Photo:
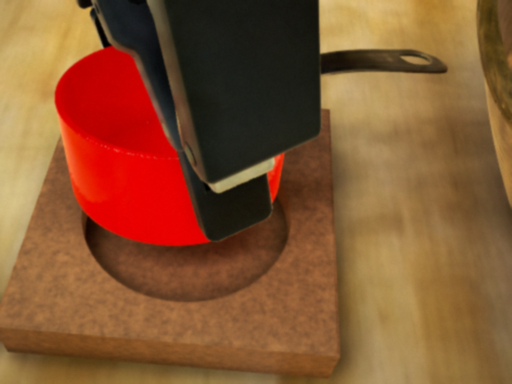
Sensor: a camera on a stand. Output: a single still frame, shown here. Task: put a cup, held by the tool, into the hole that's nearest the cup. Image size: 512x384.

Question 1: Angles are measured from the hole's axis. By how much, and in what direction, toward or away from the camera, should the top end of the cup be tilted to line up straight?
12° toward the camera

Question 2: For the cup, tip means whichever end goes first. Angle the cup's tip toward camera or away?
away

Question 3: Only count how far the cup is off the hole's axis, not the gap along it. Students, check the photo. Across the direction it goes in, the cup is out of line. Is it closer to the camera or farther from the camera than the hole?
Farther

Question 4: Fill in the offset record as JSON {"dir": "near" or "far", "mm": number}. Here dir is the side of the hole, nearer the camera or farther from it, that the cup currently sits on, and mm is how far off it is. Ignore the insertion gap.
{"dir": "far", "mm": 7}

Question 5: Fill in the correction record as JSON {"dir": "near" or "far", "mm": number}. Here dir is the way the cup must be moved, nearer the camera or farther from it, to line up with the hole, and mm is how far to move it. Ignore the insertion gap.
{"dir": "near", "mm": 7}

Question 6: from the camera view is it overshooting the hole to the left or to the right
to the left

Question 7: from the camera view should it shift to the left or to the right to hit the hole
to the right

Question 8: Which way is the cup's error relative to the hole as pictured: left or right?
Left
